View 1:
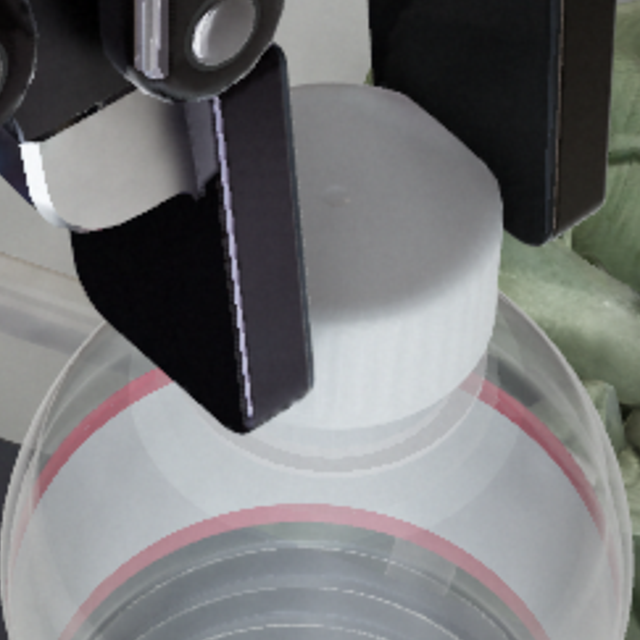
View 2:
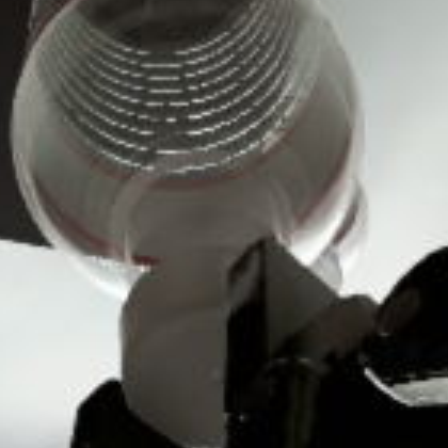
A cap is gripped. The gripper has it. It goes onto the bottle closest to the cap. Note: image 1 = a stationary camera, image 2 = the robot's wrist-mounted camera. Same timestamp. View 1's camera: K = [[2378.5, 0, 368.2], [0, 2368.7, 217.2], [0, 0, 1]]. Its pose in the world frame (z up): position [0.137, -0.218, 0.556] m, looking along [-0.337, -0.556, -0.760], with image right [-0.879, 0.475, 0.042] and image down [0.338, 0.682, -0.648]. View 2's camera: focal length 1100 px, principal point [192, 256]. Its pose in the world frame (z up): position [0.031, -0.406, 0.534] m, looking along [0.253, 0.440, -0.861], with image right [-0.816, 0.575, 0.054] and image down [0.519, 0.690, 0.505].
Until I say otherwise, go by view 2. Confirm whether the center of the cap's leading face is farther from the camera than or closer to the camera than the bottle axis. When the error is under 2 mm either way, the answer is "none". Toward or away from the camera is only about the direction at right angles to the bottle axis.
Farther
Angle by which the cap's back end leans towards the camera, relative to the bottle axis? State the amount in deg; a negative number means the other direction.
1
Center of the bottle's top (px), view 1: [330, 337]
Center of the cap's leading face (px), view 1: [332, 296]
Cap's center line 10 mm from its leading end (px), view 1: [335, 218]
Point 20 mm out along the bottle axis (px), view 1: [337, 193]
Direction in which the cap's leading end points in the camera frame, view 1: [-0.04, 0.66, 0.75]
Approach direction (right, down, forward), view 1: [-0.04, 0.65, 0.76]
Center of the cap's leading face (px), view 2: [212, 327]
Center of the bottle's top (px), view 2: [202, 235]
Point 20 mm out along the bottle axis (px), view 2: [210, 305]
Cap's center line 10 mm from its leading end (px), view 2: [217, 367]
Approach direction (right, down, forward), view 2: [-0.05, -0.51, 0.86]
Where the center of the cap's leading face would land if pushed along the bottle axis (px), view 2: [205, 274]
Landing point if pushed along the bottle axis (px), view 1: [327, 401]
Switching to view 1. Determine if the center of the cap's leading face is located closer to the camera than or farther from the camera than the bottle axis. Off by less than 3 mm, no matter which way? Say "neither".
Closer
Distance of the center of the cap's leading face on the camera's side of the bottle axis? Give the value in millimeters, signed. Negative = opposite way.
7.1
